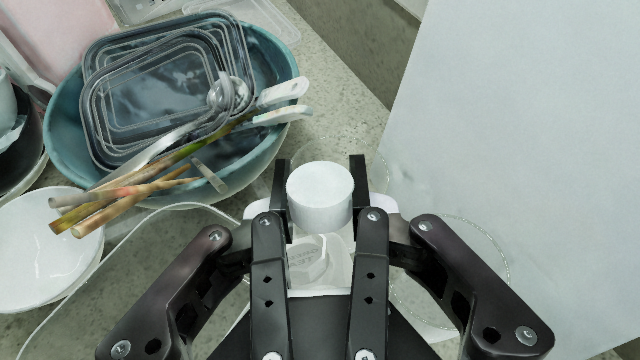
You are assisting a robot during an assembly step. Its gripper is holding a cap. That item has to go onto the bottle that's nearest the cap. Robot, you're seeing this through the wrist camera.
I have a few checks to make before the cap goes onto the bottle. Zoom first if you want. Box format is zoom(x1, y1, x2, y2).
zoom(230, 110, 430, 310)
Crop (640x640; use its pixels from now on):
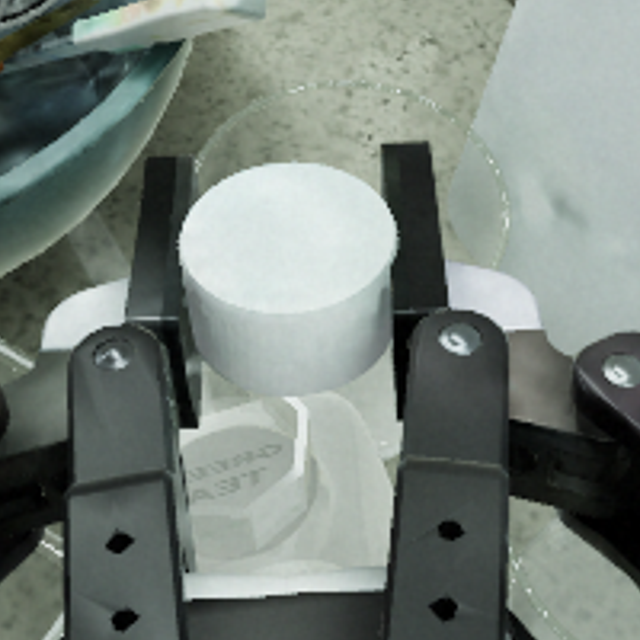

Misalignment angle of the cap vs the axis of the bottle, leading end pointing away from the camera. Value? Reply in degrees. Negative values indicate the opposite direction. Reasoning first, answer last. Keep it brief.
Leading end at [293, 314]
10 mm back along its center line: [289, 267]
If it were straight, that would be at [290, 278]
The difference has a component of 12.2 px further from the camera
At about 6.08 px/mm, that's 12.2 / 6.08 = 2.0 mm
Its tail end leans asin(2.0 / 10) = 12° that way, so its leading end points nearer to the camera
Final answer: -12

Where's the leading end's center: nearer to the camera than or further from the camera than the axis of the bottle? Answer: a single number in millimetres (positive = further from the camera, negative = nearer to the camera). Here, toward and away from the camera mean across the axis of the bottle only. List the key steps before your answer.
Leading end at [293, 314], bottle at [223, 436]
Gap along the axis ≈ 4.0 mm
Pushed straight on, it lands at [294, 328]
Its miss has a component of 95.9 px further from the camera
Scale that way ≈ 6.19 px/mm
Offset = 95.9 / 6.19 = 15.5 mm
Final answer: 15.5

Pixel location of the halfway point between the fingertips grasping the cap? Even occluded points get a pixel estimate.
[292, 198]

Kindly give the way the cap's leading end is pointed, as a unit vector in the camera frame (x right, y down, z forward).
[0.05, 0.72, 0.69]
